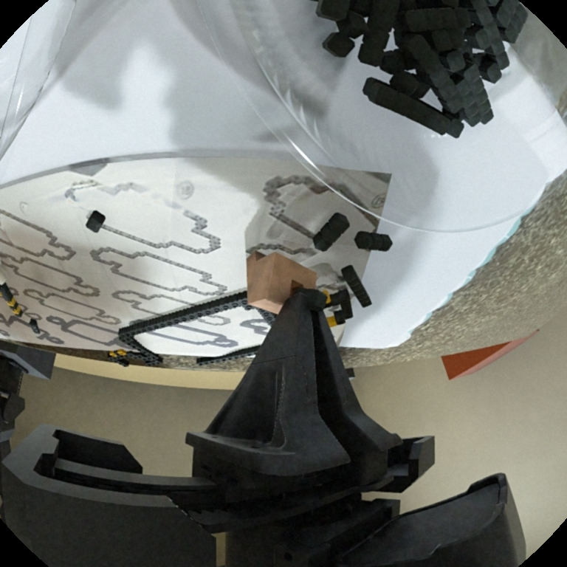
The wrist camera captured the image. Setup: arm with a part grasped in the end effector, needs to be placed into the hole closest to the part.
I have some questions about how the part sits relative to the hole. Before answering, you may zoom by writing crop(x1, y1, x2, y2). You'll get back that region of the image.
crop(240, 240, 340, 340)
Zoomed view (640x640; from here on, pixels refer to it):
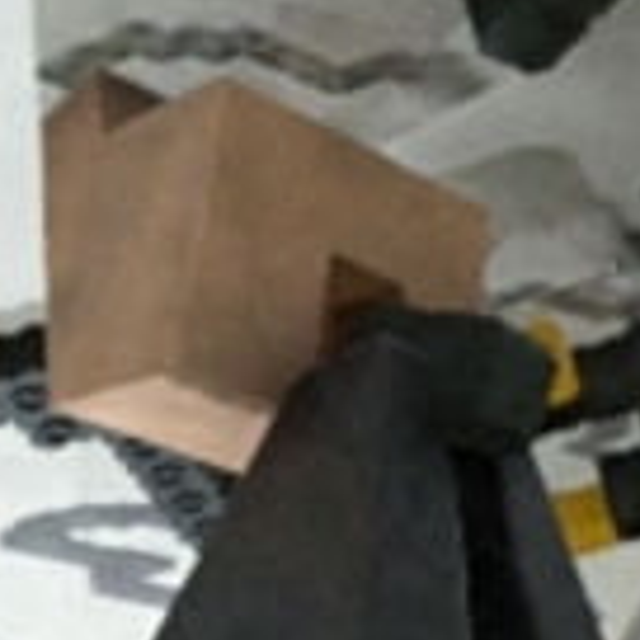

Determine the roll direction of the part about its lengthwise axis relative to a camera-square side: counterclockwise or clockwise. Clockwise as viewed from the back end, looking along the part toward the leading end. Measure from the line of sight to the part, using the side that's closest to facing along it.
Clockwise

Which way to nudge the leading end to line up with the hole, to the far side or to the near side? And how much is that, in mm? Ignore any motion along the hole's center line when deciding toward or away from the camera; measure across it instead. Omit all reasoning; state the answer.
Far side, 2 mm

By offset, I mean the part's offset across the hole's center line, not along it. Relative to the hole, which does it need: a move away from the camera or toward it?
away

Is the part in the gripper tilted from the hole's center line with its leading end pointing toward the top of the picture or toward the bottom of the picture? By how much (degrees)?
Up, 14 degrees

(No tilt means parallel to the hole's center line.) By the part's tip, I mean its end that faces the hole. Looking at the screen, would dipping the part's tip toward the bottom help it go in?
Yes

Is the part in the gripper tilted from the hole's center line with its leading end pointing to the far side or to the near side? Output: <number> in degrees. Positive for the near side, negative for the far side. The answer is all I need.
-4

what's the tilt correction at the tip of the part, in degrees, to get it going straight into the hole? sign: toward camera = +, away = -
+4°
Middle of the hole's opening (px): [365, 329]
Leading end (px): [376, 371]
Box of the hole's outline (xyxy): [314, 253, 410, 400]
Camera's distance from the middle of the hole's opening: 12.8 cm
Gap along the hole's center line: 2 mm
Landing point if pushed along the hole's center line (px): [356, 376]
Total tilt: 15 degrees
